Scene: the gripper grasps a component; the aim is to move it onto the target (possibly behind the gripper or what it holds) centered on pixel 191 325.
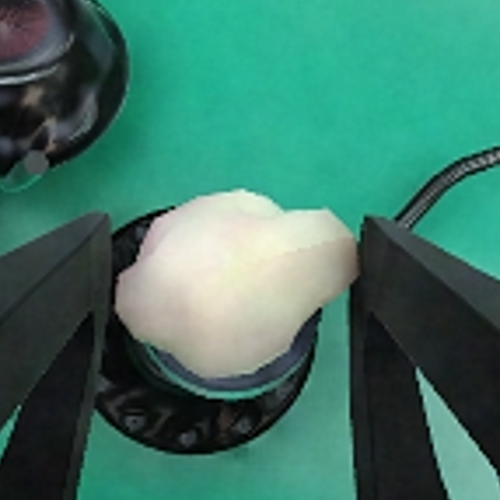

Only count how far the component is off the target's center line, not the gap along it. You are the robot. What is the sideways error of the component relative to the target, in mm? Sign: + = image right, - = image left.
+5 mm
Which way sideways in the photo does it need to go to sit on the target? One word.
left
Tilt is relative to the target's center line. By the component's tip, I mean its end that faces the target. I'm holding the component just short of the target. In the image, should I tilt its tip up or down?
Up
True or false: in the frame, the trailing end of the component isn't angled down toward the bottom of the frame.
True
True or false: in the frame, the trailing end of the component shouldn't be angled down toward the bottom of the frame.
False
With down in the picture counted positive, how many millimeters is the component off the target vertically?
-2 mm
